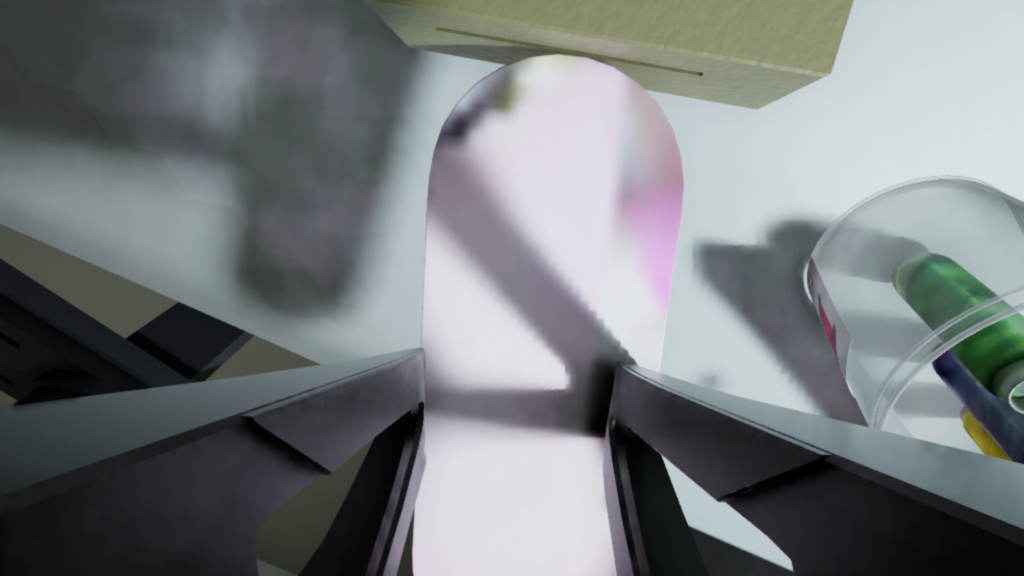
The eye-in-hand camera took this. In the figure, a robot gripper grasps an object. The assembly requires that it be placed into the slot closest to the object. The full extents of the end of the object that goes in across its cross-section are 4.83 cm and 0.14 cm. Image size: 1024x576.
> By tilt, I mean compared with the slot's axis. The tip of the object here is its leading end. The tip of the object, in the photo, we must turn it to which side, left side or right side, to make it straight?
right
